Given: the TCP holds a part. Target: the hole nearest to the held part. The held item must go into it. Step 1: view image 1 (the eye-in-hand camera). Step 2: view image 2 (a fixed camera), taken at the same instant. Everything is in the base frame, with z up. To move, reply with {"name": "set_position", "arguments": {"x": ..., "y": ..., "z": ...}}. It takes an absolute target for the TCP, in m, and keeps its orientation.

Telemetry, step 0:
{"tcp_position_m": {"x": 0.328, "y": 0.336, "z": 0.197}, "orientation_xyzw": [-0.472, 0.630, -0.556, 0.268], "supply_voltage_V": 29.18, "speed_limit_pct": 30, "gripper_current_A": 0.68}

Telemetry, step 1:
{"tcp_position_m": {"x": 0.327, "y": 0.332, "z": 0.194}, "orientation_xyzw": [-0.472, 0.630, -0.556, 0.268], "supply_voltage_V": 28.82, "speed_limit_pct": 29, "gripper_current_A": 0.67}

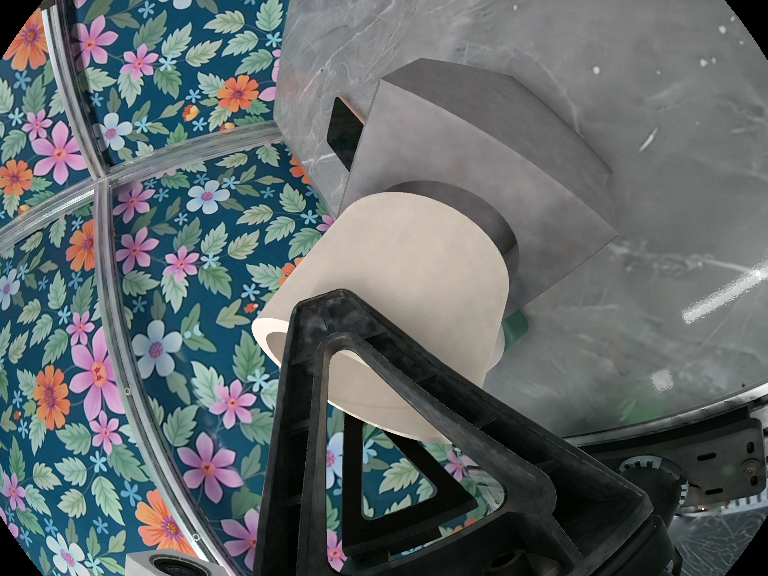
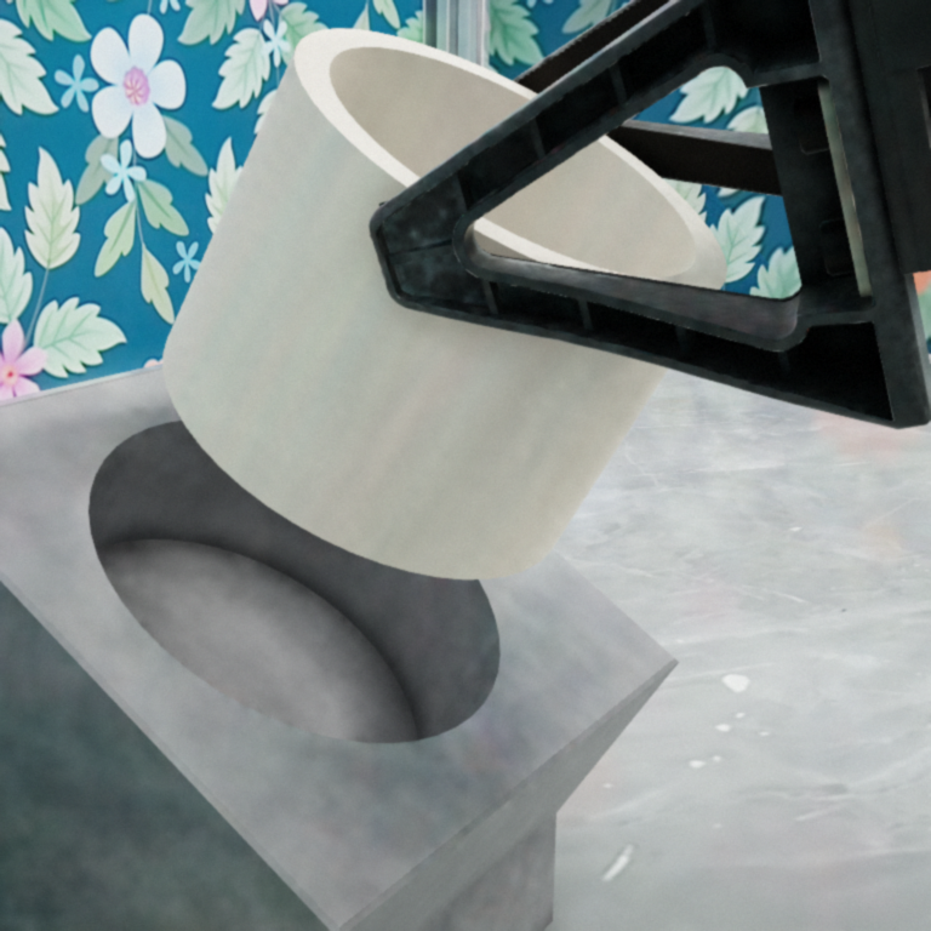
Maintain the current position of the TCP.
{"name": "set_position", "arguments": {"x": 0.327, "y": 0.332, "z": 0.194}}

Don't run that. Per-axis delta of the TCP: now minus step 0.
{"x": -0.001, "y": -0.004, "z": -0.003}
